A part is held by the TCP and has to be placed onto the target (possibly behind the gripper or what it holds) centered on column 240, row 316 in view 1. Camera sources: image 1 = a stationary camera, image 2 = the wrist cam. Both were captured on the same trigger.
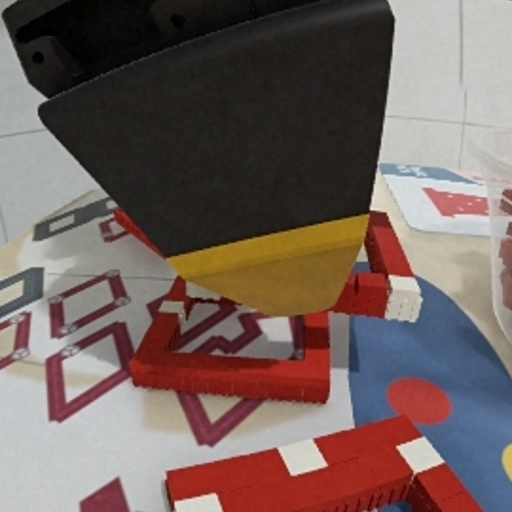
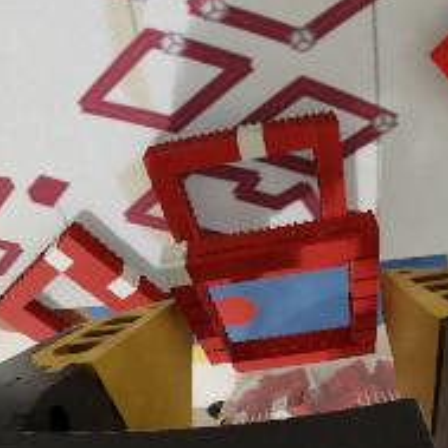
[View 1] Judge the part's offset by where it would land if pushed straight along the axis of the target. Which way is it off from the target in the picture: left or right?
Right
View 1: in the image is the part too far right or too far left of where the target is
too far right
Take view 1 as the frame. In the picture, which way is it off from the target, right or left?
right
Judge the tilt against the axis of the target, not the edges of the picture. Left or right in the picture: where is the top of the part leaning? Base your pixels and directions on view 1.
Right
